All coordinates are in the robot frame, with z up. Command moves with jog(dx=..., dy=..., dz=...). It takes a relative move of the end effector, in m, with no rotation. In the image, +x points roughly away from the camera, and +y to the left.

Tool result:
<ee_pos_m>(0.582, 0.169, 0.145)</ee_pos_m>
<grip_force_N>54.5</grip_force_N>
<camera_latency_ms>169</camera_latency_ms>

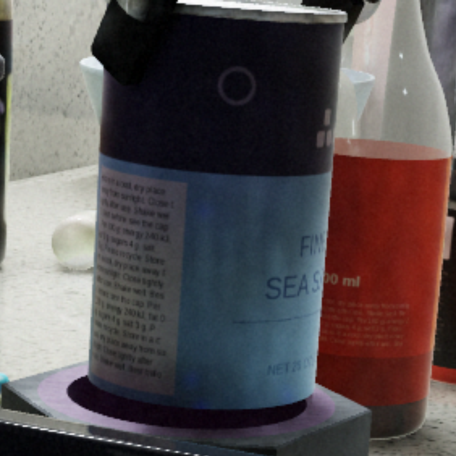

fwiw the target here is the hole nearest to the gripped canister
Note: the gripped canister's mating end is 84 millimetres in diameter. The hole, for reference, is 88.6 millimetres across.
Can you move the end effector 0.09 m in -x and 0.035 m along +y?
jog(dx=-0.090, dy=0.035, dz=0.000)
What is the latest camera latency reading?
169 ms
